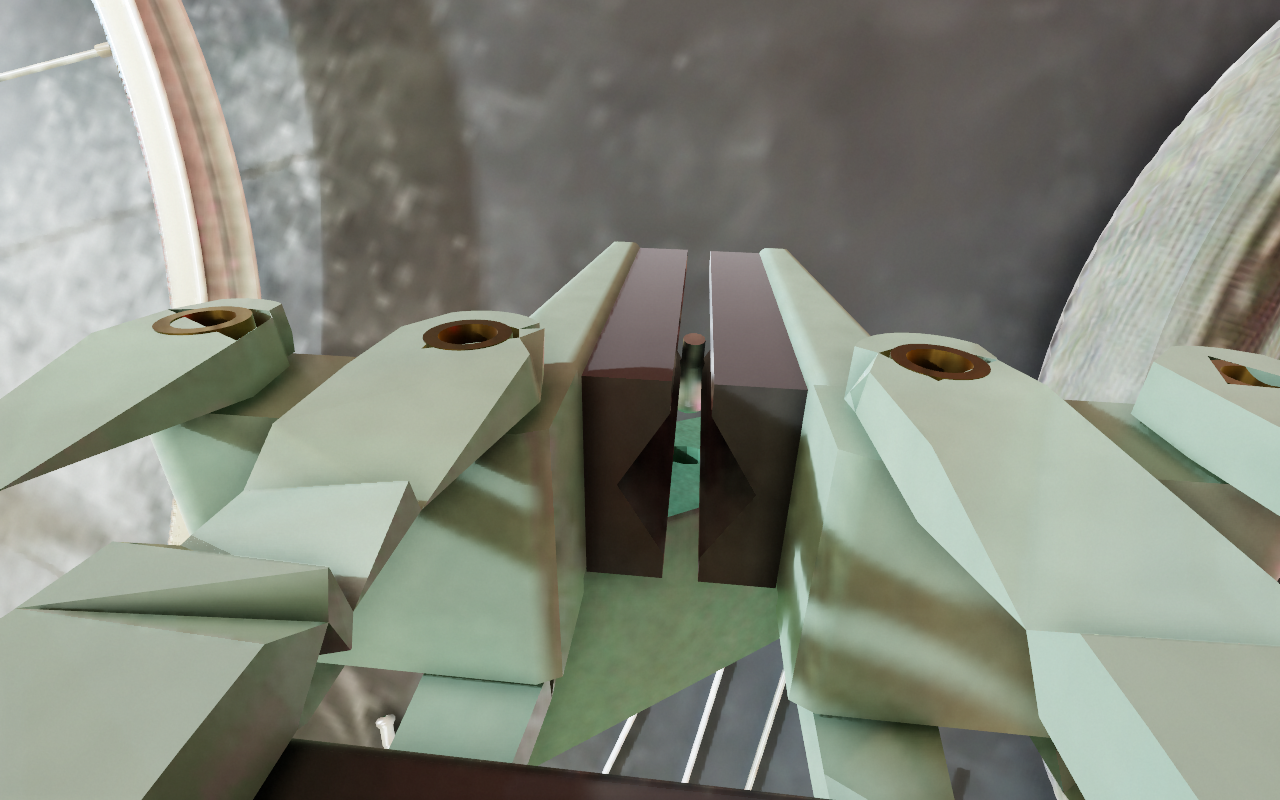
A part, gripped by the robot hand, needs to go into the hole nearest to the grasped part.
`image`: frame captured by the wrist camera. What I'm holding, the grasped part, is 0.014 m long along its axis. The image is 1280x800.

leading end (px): [688, 404]
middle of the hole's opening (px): [685, 454]
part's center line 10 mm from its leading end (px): [692, 357]
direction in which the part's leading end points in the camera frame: [-0.02, 0.78, 0.62]
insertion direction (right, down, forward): [-0.06, 0.95, 0.30]
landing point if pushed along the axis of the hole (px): [683, 454]
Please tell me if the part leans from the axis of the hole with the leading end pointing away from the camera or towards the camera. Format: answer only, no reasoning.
away
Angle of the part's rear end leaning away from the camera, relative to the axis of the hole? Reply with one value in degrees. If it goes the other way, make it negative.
-21
